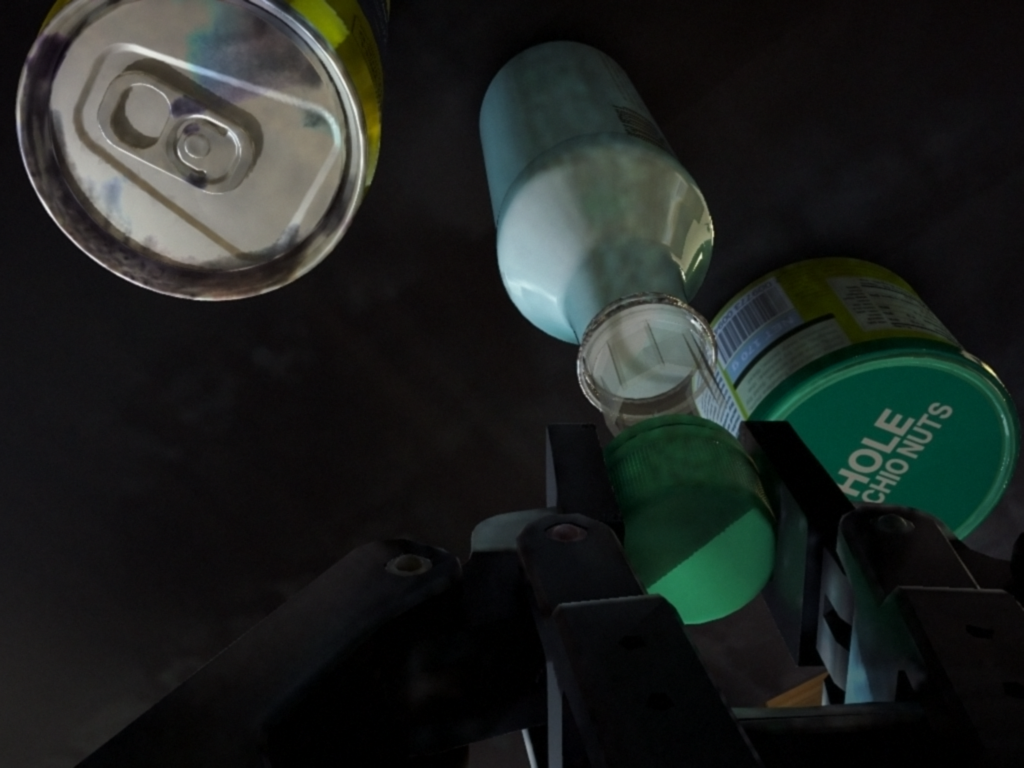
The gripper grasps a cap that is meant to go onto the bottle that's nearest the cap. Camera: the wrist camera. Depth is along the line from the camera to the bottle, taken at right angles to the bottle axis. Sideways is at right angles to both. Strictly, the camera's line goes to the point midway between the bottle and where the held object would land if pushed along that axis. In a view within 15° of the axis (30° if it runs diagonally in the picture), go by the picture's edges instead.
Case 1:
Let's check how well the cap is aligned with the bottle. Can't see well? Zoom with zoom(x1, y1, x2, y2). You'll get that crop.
zoom(480, 300, 870, 690)
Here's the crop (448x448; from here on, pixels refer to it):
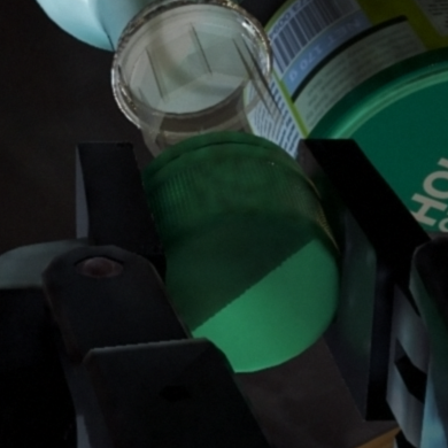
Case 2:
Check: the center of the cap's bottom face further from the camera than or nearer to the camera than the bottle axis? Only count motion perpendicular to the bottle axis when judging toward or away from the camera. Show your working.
Leading end at [218, 211], bottle at [214, 131]
Gap along the axis ≈ 20.6 mm
Pushed straight on, it lands at [190, 127]
Its miss has a component of 11.6 px nearer to the camera
Scale that way ≈ 5.51 px/mm
Offset = 11.6 / 5.51 = 2.1 mm
Final answer: Nearer
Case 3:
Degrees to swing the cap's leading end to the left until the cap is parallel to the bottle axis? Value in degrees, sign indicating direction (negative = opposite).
1
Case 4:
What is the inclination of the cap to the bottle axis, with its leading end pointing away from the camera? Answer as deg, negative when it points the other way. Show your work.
If it were straight, the cap would be seen about 39° from end-on
It's seen about 33° from end-on
Its tail end leans 39 - 33 = 6° nearer to the camera, so its leading end points further from the camera
Final answer: 6
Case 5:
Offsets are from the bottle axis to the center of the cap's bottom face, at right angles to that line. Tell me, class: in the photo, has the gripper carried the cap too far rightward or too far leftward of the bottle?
It has carried it too far leftward.
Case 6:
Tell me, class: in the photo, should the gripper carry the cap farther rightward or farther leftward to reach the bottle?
It should carry it farther rightward.
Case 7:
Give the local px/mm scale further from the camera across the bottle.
5.5
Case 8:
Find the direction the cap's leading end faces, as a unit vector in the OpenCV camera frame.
[-0.03, -0.45, 0.89]
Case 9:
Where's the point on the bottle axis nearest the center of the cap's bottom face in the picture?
[245, 215]
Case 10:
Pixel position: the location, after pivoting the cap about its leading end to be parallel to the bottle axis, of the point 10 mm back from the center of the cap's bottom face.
[235, 259]
